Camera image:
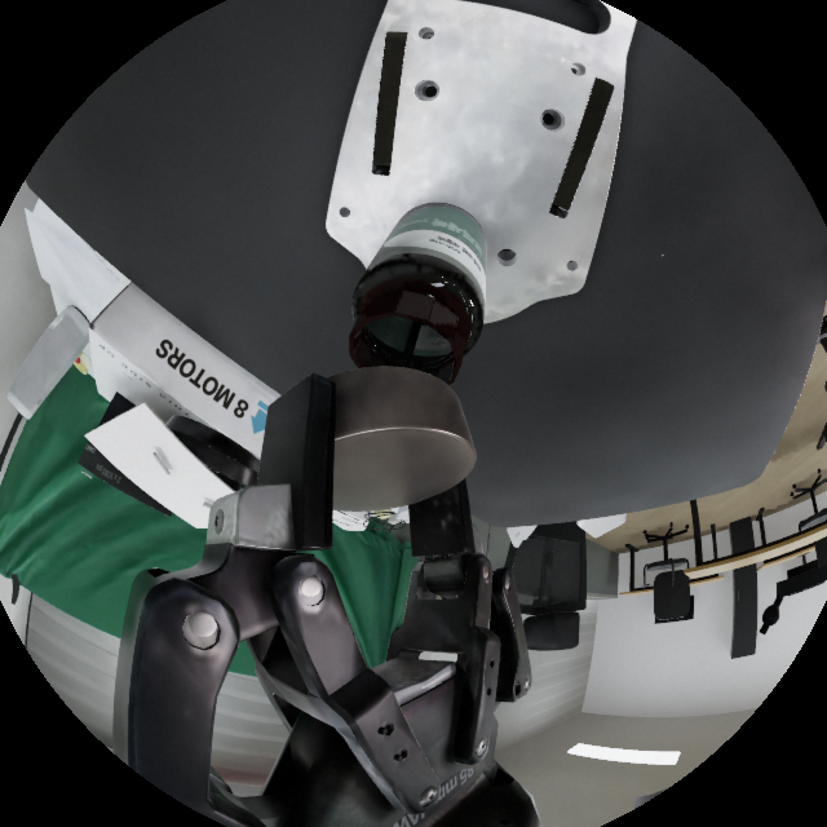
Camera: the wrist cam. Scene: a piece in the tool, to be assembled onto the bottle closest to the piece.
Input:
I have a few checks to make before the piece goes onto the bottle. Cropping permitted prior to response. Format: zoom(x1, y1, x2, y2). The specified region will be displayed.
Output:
zoom(250, 170, 610, 530)
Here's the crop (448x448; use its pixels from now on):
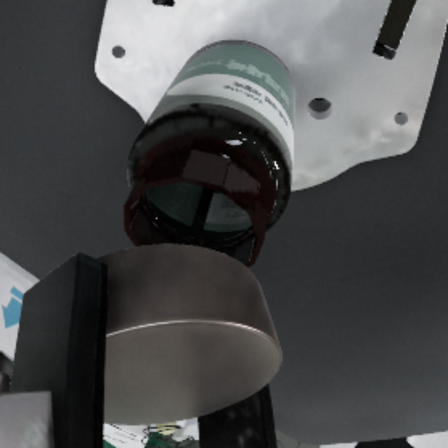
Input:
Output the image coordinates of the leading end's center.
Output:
[155, 320]
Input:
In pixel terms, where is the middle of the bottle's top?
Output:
[191, 234]
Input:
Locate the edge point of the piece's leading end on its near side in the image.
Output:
[172, 243]
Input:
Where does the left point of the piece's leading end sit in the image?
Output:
[44, 320]
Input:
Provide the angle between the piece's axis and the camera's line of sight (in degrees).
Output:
58
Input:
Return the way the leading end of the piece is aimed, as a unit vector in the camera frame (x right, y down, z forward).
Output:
[-0.18, -0.81, 0.56]
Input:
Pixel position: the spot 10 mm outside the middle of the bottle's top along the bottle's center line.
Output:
[184, 257]
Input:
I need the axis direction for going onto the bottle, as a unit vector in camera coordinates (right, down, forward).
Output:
[0.20, -0.82, 0.54]
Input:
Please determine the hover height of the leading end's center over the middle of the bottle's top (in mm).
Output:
41.1
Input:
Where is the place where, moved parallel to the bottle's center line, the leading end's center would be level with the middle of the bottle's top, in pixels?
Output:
[190, 208]
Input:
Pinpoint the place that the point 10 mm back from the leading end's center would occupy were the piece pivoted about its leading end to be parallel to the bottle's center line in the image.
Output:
[144, 356]
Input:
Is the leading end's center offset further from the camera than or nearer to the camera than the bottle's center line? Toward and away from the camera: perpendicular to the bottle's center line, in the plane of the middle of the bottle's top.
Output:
Nearer
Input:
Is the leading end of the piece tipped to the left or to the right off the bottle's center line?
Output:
Left
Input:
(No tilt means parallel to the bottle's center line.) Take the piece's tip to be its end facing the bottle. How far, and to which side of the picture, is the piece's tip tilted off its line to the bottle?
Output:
21° to the left
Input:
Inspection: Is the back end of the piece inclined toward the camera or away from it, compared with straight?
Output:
The back end is inclined 6° toward the camera.
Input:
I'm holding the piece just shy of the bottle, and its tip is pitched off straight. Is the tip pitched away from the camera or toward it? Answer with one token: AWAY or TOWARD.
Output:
AWAY
